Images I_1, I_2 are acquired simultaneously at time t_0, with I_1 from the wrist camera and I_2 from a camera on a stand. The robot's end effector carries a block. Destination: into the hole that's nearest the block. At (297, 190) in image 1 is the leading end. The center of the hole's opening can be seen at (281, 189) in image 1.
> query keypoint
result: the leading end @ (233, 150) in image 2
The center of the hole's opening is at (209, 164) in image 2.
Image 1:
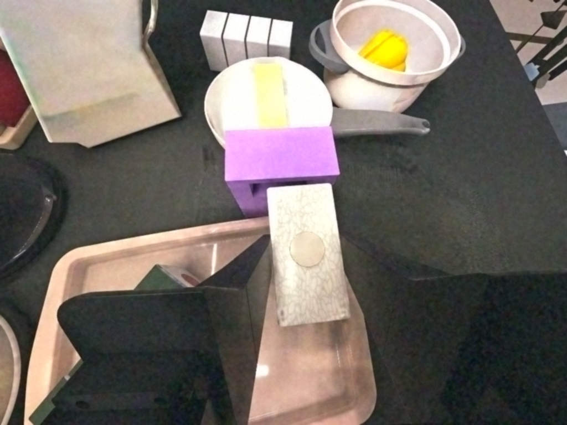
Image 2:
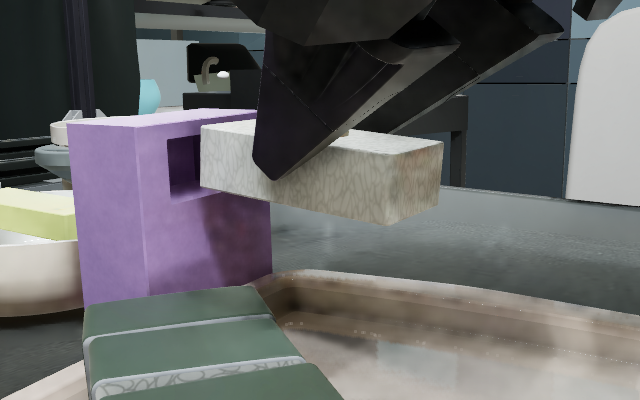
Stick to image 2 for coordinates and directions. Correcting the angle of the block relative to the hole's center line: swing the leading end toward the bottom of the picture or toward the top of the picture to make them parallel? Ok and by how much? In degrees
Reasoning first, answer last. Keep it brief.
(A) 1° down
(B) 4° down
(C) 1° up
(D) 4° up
Leading end at (233, 150)
50 mm back along its center line: (358, 171)
If it were straight, that would be at (357, 159)
The difference has a component of 12.3 px toward the bottom of the picture
At about 3.25 px/mm, that's 12.3 / 3.25 = 3.8 mm
Its rear end leans asin(3.8 / 50) = 4° that way, so its leading end points toward the top of the picture
Answer: B
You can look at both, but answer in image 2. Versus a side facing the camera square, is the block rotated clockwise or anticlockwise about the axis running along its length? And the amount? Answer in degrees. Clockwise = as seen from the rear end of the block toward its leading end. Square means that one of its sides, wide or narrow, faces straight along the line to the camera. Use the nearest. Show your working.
Across its leading end, its midline runs from (233, 179) to (234, 121)
Square to the camera, that would run from (229, 179) to (238, 121)
So it's rolled about 12° anticlockwise
Answer: 12° anticlockwise
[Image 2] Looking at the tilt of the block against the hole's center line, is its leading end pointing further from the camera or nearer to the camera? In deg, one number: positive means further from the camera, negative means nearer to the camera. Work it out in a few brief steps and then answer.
If it were straight, the block would be seen about 49° from end-on
It's seen about 51° from end-on
Its rear end leans 51 - 49 = 2° further from the camera, so its leading end points nearer to the camera
Answer: -2
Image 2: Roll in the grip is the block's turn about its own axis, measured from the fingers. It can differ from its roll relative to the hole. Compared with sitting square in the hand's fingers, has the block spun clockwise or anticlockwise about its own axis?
clockwise
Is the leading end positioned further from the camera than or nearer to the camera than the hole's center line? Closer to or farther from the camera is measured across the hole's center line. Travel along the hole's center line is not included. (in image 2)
further
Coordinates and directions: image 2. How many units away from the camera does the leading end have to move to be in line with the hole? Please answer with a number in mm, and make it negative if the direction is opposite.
-8.5
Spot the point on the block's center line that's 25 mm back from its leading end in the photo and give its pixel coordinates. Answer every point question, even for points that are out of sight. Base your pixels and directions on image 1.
(301, 231)
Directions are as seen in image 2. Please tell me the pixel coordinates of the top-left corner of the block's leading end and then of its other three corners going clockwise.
(198, 125), (266, 117), (264, 172), (197, 187)
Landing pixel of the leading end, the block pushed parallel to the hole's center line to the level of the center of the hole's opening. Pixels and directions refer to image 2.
(227, 150)
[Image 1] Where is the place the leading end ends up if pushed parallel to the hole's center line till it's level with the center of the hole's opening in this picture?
(296, 186)
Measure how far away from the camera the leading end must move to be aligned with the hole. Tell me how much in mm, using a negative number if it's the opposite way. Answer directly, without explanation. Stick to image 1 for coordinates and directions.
2.8
